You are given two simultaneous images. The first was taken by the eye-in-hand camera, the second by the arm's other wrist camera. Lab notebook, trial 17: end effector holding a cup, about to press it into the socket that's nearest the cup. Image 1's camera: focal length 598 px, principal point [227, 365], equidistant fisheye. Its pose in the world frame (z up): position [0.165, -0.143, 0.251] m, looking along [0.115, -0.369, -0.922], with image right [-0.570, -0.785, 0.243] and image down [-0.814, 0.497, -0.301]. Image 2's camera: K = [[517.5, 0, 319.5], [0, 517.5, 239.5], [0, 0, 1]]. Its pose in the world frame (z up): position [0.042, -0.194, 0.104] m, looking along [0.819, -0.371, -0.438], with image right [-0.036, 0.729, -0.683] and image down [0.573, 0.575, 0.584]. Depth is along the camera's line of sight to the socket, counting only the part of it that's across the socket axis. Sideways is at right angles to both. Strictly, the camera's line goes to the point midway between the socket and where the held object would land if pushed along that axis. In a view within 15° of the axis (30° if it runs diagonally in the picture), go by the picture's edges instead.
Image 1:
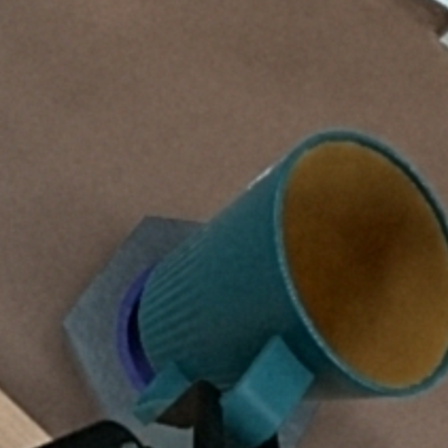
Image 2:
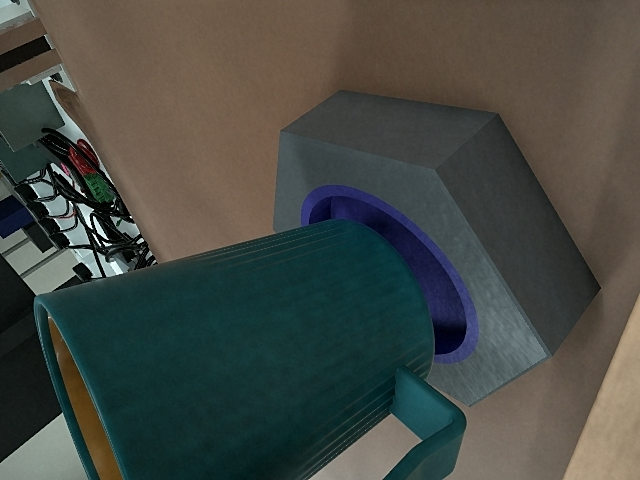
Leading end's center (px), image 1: [212, 326]
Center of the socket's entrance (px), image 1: [212, 335]
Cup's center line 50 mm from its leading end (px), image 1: [286, 296]
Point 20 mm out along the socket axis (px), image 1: [222, 318]
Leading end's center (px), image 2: [362, 308]
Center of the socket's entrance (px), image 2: [380, 279]
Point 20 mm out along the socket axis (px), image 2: [345, 313]
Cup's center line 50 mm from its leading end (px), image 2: [245, 366]
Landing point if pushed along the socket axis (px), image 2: [386, 284]
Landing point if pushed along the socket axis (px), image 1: [205, 338]
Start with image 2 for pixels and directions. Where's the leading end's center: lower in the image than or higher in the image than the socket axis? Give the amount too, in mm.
Lower, 3.2 mm
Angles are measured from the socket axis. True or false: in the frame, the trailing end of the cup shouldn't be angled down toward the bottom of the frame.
False
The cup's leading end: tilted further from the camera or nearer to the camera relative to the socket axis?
Further
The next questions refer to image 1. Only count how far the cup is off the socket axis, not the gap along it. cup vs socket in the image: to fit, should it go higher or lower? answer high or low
high
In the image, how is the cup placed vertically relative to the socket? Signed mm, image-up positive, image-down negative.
-1.6 mm
